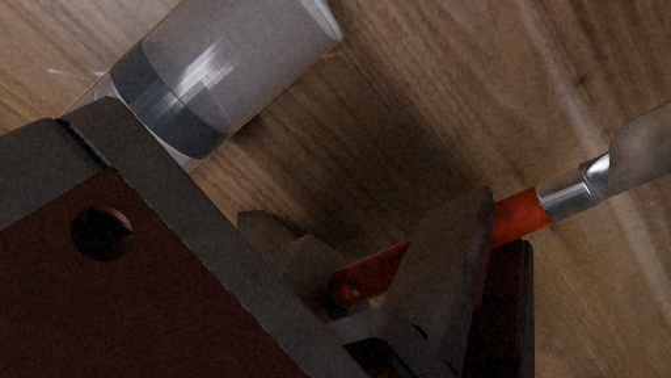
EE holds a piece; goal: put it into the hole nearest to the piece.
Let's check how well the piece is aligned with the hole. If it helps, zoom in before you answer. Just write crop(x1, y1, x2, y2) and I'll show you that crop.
crop(260, 200, 410, 350)
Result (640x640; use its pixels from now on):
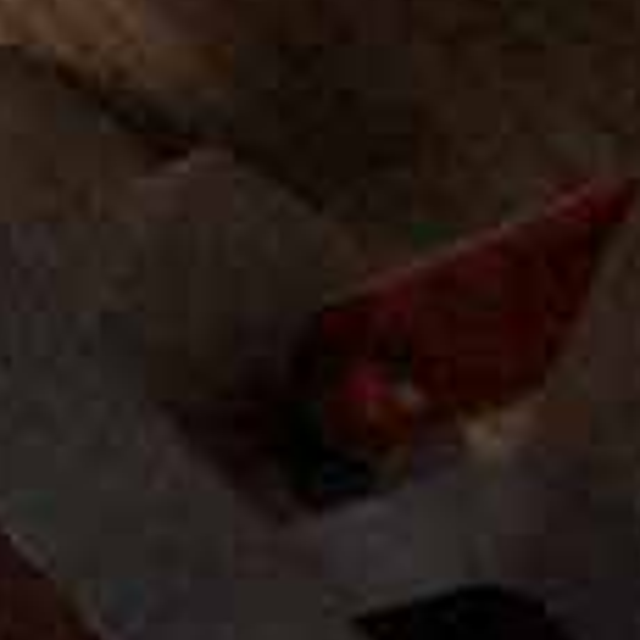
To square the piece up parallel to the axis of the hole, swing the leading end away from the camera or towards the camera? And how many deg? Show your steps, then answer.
If it were straight, the piece would be seen about 57° from end-on
It's seen about 49° from end-on
Its rear end leans 57 - 49 = 8° towards the camera, so its leading end points away from the camera
Answer: 8° towards
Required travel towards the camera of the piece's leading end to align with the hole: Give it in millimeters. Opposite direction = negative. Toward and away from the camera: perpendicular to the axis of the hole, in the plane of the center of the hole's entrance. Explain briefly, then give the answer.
Leading end at (318, 396), hole at (323, 444)
Gap along the axis ≈ 1.5 mm
Pushed straight in, it lands at (305, 401)
Its miss has a component of 1.6 px towards the camera
Scale that way ≈ 5.94 px/mm
Offset = 1.6 / 5.94 = 0.3 mm
Answer: -0.3
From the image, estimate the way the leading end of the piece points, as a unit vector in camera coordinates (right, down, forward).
[-0.70, 0.43, 0.57]
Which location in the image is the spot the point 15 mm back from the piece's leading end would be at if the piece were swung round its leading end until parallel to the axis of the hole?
(450, 341)
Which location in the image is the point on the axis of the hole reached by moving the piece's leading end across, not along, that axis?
(336, 439)
